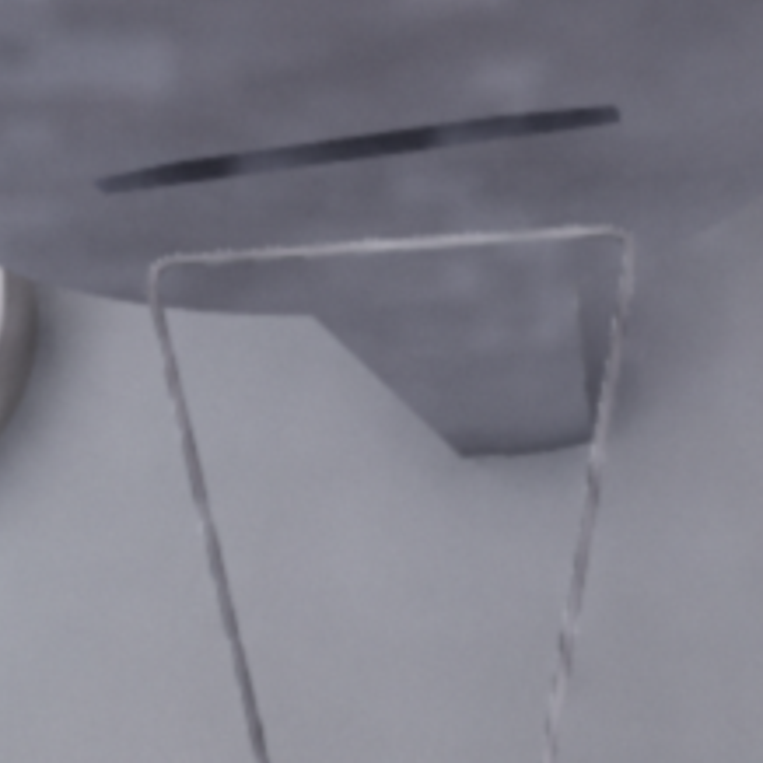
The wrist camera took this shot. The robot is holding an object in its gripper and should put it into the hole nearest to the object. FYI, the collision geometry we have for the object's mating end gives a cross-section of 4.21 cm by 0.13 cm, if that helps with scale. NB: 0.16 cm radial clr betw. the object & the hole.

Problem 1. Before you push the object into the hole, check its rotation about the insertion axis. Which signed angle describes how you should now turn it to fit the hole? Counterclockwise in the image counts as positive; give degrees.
+7.9°

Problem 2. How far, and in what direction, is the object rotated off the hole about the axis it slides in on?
7.9 degrees clockwise

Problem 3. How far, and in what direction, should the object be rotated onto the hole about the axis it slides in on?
7.9 degrees counterclockwise

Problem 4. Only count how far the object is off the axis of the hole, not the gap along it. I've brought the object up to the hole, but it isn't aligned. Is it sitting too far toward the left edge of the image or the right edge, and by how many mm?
The right edge, 3 mm

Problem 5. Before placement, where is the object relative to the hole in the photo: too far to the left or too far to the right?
It's too far to the right.

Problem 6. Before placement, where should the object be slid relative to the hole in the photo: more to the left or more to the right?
It should be slid more to the left.

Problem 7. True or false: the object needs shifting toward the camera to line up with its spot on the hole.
True

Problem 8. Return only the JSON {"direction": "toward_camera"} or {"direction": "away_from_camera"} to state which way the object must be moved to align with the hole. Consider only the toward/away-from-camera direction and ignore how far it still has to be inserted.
{"direction": "toward_camera"}
